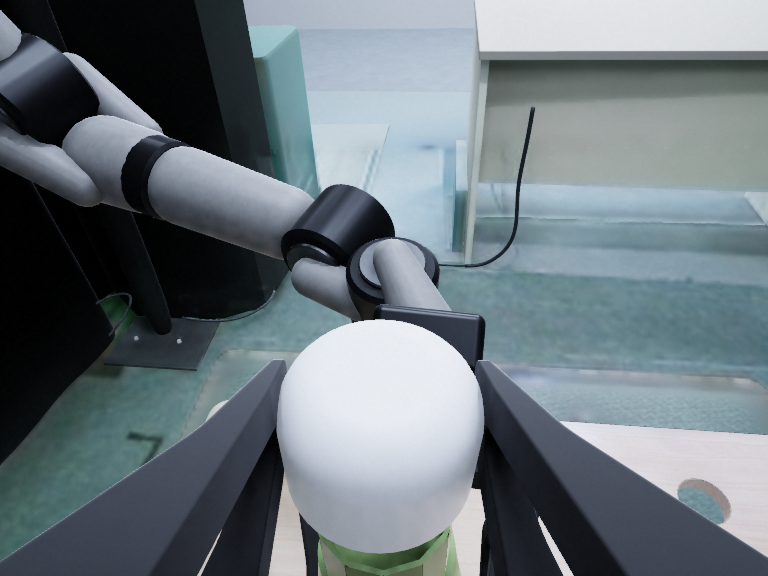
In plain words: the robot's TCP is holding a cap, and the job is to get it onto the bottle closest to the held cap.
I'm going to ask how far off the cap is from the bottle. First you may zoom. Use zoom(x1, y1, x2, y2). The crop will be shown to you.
zoom(200, 236, 540, 576)
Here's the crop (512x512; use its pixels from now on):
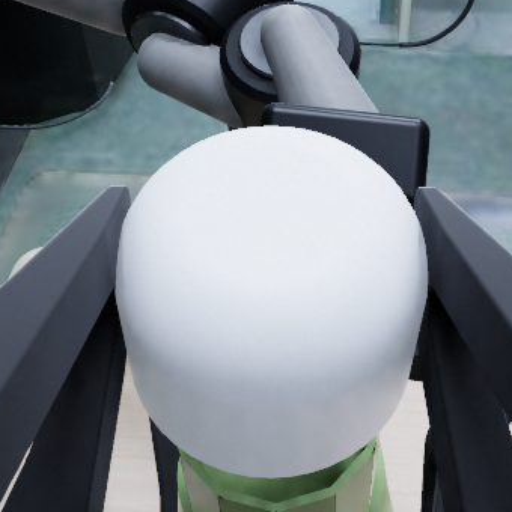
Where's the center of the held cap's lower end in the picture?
(270, 334)
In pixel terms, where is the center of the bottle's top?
(276, 399)
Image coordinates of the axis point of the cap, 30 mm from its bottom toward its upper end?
(274, 208)
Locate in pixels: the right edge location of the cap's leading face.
(409, 327)
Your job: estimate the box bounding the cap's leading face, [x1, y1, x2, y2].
[130, 223, 410, 479]
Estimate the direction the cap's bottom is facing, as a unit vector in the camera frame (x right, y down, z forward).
[-0.02, 0.75, 0.66]
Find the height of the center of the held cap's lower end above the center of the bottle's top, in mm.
24 mm
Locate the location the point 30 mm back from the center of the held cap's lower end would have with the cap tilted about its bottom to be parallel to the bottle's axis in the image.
(262, 206)
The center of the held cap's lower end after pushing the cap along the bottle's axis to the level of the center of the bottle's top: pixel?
(276, 411)
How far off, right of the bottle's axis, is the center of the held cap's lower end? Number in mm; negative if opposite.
0
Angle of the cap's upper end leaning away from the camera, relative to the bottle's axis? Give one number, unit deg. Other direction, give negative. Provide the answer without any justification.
-0.9
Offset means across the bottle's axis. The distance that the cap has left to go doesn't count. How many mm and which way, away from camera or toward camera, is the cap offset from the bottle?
2 mm toward the camera.
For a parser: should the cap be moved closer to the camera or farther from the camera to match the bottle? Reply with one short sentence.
It should be moved farther from the camera.
